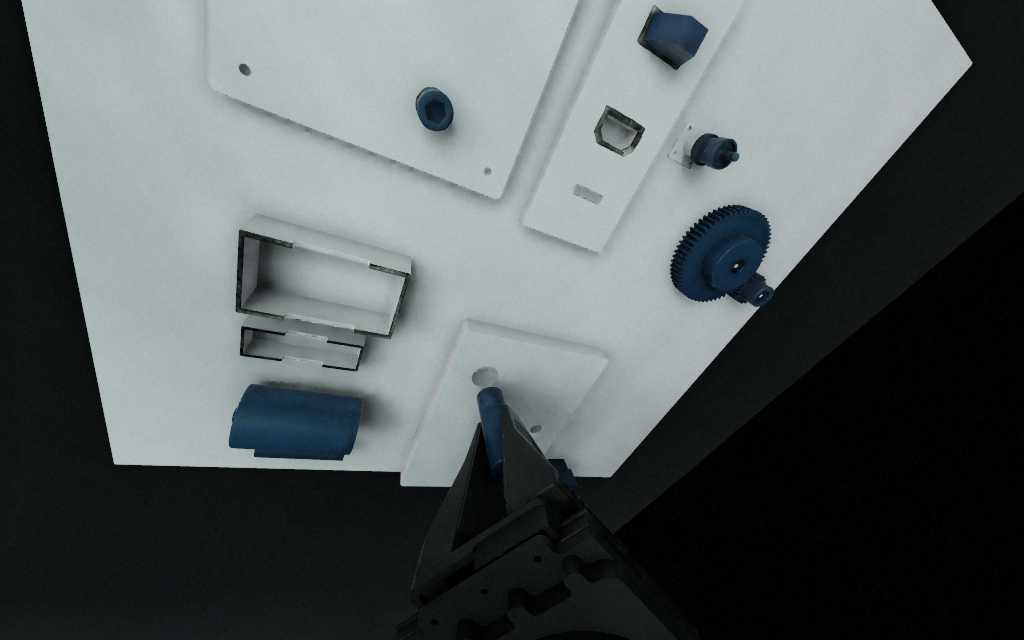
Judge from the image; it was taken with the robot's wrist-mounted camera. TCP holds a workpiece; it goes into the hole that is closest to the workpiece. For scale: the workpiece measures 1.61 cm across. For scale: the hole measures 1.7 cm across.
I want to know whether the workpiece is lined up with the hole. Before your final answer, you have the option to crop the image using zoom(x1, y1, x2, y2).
zoom(410, 330, 540, 460)
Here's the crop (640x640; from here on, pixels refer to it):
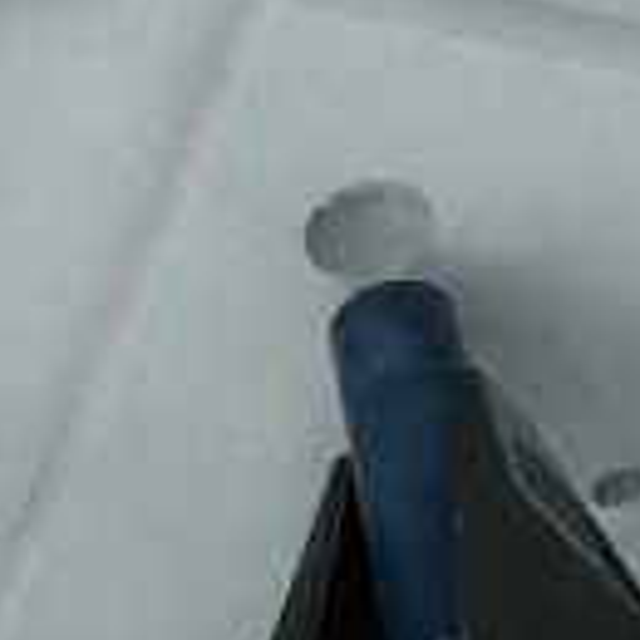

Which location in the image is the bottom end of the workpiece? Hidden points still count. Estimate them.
[392, 326]

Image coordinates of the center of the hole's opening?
[370, 231]

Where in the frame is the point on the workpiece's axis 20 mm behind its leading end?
[423, 452]

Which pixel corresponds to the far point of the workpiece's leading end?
[403, 370]

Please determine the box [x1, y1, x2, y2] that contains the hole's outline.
[304, 181, 435, 279]

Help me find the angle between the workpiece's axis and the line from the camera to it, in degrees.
45.9

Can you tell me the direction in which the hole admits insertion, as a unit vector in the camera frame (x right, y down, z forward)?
[-0.24, -0.56, 0.79]

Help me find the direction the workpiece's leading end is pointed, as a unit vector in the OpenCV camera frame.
[-0.23, -0.53, 0.82]

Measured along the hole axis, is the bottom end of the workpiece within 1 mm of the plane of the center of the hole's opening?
no

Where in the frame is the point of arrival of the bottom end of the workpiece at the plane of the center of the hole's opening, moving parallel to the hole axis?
[371, 239]

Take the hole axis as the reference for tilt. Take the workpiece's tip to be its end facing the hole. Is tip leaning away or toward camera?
away

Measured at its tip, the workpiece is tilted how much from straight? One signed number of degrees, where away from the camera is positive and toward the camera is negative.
+2.3°

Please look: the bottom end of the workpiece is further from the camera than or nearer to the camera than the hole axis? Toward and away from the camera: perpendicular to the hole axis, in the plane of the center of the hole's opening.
further

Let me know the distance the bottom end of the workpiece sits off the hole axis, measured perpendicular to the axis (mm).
1.6
